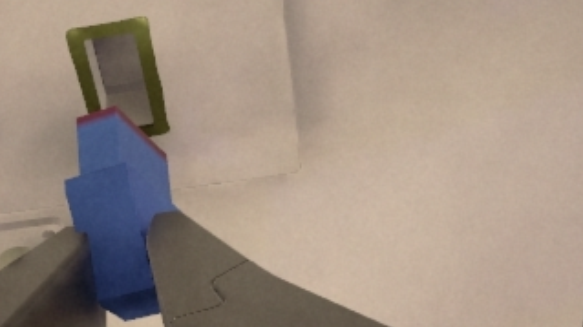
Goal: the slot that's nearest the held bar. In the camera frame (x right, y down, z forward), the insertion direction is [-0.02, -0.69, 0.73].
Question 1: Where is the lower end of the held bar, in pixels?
x=122, y=137

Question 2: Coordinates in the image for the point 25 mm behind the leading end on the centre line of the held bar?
x=138, y=297

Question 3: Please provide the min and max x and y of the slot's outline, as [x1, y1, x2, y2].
[82, 32, 155, 134]

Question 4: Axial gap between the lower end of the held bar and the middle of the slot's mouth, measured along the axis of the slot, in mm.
5 mm

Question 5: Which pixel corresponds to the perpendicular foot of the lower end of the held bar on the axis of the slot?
x=121, y=108

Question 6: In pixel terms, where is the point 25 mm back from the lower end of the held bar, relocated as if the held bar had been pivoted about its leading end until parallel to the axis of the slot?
x=129, y=272

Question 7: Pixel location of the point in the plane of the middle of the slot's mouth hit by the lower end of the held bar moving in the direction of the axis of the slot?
x=121, y=113

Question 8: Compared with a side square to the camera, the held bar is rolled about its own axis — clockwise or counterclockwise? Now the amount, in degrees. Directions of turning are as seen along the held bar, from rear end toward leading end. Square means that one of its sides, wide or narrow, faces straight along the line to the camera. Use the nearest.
Counterclockwise, 23°

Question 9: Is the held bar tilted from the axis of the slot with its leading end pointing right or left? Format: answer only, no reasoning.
Left

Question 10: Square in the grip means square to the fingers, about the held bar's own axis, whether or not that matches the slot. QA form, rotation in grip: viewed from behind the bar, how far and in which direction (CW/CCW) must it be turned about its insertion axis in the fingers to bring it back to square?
16° CW

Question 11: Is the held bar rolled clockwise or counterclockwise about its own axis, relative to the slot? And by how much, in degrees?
Counterclockwise, 17°

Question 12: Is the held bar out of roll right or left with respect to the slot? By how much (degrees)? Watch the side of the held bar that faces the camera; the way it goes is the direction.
Left, 17°

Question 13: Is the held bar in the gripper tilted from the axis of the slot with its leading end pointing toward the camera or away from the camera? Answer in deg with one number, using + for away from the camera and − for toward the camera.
-16

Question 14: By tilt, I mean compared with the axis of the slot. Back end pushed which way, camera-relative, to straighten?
Toward the camera.

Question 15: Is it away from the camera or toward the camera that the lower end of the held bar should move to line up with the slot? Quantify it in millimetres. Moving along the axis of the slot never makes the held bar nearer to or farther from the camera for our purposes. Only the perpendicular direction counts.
Toward, 6 mm

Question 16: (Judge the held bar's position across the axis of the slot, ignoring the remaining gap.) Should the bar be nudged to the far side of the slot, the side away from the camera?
No

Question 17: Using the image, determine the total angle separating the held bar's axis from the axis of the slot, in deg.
16°
